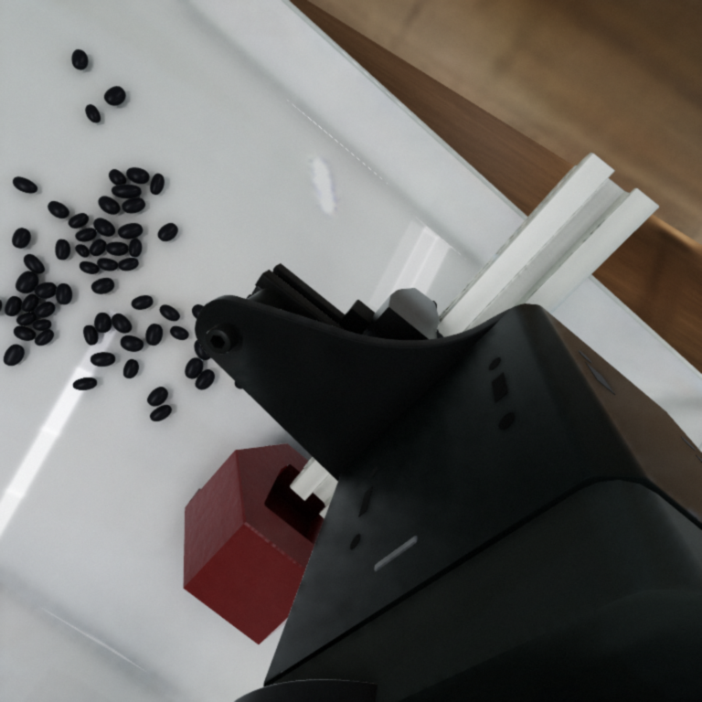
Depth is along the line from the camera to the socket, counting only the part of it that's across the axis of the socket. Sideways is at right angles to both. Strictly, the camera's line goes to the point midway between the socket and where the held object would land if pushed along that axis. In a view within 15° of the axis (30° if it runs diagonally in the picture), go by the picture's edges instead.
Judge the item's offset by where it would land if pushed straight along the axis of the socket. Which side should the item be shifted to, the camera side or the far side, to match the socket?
The camera side, 2.3 mm.
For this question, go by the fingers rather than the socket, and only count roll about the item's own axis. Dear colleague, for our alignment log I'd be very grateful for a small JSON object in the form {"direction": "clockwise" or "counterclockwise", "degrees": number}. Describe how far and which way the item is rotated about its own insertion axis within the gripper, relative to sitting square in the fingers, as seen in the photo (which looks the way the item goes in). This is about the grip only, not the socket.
{"direction": "clockwise", "degrees": 9}
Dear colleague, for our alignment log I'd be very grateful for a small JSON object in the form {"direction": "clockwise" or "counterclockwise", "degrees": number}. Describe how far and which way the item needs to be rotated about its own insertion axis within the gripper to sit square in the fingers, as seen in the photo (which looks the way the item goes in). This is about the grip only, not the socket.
{"direction": "counterclockwise", "degrees": 9}
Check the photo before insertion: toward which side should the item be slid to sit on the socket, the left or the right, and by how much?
The left, 2.5 mm
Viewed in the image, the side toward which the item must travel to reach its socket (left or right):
Left
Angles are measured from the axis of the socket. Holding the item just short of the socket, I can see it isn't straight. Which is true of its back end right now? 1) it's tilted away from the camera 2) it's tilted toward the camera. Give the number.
2
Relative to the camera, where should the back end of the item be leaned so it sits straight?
Away from the camera
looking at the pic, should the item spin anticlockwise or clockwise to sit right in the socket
anticlockwise
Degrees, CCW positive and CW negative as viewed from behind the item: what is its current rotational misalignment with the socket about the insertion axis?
-8°
